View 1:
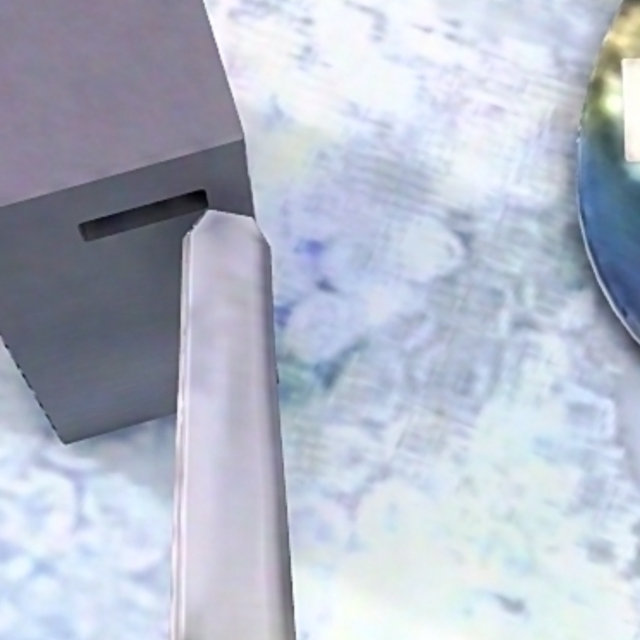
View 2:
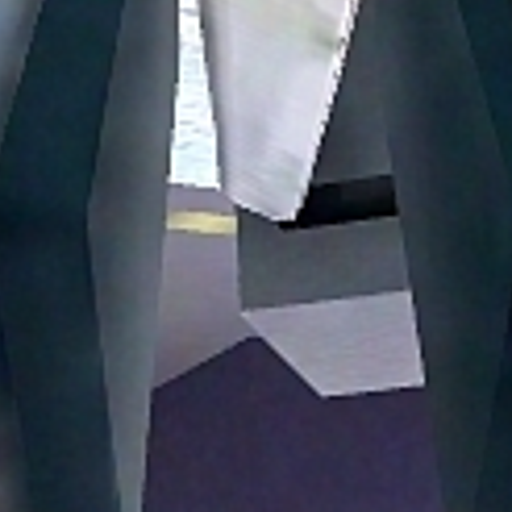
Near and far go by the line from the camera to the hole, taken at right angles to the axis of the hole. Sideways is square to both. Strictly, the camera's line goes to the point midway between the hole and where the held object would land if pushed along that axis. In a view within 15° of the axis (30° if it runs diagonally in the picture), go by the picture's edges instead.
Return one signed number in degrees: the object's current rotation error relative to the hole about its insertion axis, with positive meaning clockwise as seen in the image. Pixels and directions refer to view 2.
29
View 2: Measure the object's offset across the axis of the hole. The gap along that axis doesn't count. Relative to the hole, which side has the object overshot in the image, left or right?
Left
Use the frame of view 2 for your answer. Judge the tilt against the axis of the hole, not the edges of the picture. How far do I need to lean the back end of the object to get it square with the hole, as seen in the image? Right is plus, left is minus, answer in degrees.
-13°
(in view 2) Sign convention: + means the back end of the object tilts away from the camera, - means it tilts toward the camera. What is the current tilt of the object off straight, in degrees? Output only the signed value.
-7
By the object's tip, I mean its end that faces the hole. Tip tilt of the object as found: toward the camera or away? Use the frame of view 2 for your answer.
As found, the tip is tilted 7° away from the camera.
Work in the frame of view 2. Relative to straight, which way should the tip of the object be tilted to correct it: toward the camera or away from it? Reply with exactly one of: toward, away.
toward
